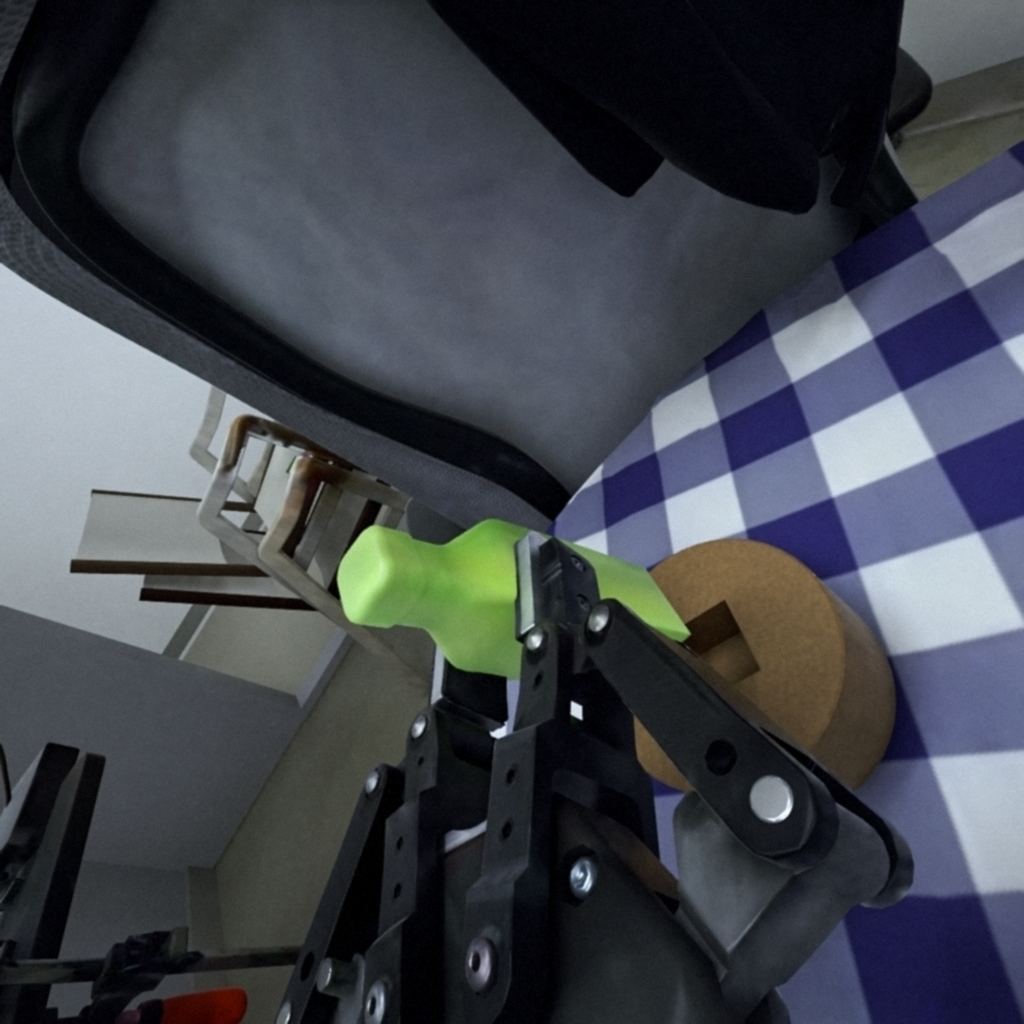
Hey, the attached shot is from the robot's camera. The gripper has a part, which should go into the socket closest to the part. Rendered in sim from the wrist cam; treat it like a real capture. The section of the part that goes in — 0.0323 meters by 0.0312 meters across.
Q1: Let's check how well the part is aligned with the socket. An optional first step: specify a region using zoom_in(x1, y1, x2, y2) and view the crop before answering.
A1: zoom_in(340, 290, 910, 860)
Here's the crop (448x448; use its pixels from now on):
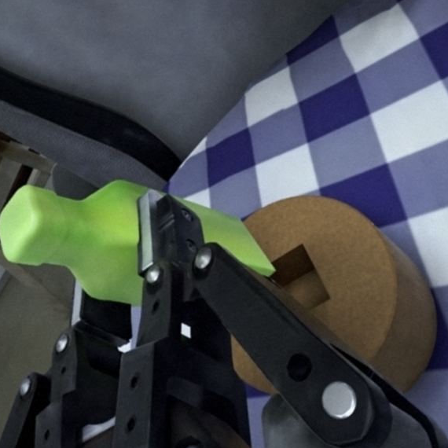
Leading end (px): [235, 265]
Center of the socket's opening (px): [287, 286]
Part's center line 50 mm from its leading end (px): [165, 252]
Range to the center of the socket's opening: 25.4 cm
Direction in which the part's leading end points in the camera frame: [0.70, 0.24, 0.67]
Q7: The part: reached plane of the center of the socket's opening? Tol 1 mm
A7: No
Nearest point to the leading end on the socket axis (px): [247, 262]
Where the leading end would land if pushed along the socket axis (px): [276, 288]
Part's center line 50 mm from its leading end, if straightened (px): [165, 224]
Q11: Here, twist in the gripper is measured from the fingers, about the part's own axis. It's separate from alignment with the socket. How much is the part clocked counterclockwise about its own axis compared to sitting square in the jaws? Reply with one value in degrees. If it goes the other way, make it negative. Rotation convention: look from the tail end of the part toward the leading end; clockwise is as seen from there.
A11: 7
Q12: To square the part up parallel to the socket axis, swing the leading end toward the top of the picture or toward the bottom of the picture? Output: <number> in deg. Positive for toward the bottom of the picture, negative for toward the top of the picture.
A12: 11
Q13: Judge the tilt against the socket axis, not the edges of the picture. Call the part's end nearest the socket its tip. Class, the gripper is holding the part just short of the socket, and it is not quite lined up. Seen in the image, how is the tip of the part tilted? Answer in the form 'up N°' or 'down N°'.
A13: up 11°
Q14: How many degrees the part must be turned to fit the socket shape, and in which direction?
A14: 6° clockwise
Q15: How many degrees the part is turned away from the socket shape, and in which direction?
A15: 6° counterclockwise
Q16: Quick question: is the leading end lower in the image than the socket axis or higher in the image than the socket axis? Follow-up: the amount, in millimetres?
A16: Lower, 4 mm
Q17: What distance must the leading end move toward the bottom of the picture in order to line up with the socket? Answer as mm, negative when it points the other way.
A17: -4
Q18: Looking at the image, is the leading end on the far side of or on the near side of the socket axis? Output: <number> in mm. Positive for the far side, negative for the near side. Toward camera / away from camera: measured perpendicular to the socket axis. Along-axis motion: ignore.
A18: 5
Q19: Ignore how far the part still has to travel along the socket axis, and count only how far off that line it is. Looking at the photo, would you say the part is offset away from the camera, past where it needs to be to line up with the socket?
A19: Yes
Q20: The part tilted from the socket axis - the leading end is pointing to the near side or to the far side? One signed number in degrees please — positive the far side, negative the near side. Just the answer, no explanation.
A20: 8
